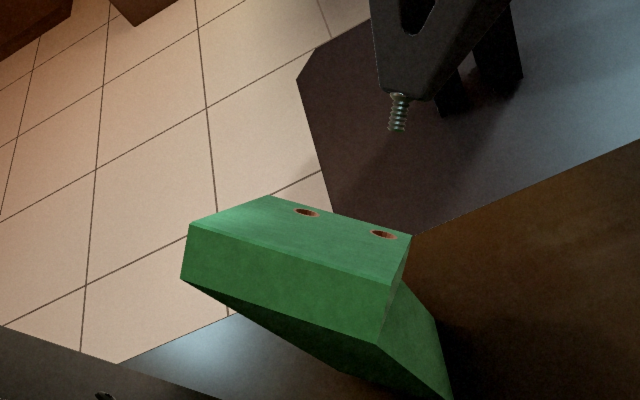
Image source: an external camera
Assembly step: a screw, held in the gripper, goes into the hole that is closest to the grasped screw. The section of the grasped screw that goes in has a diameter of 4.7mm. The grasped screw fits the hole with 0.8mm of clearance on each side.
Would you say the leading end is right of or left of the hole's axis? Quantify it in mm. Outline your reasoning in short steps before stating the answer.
Leading end at [395, 131], hole at [383, 234]
Gap along the axis ≈ 28.6 mm
Pushed straight in, it lands at [370, 232]
Its miss has a component of 13.3 px left
Scale that way ≈ 3.61 px/mm
Offset = 13.3 / 3.61 = 3.7 mm
Answer: Left, 3.7 mm
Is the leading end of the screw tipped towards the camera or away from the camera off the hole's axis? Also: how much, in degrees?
Towards, 2°
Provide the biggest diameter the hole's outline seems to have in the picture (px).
23 px
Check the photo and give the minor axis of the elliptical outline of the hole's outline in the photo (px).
5 px
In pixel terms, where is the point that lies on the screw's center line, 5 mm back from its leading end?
[399, 112]
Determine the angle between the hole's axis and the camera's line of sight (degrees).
76°
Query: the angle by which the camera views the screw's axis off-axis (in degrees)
90°
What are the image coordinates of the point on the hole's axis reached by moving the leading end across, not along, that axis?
[409, 134]
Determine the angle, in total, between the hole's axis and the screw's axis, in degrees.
4°
